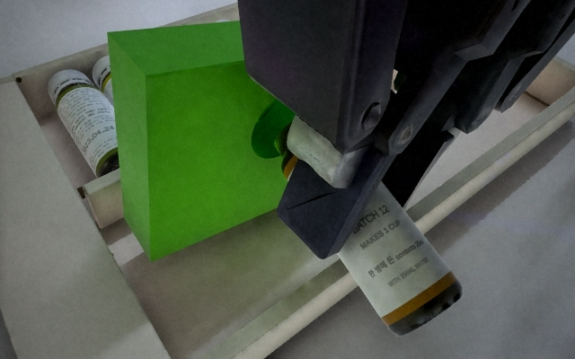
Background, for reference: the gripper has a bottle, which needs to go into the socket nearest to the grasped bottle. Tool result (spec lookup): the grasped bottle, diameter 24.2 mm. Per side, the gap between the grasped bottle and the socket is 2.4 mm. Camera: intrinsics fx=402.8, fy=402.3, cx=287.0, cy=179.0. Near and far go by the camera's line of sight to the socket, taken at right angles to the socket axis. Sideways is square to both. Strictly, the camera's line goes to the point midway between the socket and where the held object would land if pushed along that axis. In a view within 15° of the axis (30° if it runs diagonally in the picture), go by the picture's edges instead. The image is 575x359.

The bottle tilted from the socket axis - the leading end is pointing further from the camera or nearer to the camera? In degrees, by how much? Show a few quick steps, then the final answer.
If it were straight, the bottle would be seen about 57° from end-on
It's seen about 65° from end-on
Its back end leans 65 - 57 = 8° further from the camera, so its leading end points nearer to the camera
So: nearer, 8 deg
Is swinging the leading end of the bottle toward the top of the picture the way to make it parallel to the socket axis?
no
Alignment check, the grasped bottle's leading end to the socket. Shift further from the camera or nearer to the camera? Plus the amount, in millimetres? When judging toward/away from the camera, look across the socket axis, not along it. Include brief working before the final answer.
Leading end at (297, 131), socket at (285, 125)
Gap along the axis ≈ 7.4 mm
Pushed straight in, it lands at (284, 120)
Its miss has a component of 4.6 px nearer to the camera
Scale that way ≈ 1.65 px/mm
Offset = 4.6 / 1.65 = 2.8 mm
So: further, 2.8 mm
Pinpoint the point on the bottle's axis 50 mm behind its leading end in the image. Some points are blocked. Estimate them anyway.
(387, 255)
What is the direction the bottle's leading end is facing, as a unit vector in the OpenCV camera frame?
[-0.53, -0.78, 0.34]
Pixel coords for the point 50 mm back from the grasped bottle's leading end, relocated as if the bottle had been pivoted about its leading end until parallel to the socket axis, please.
(408, 232)
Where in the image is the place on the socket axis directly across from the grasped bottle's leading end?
(297, 137)
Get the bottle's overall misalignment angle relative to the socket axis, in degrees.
13 deg
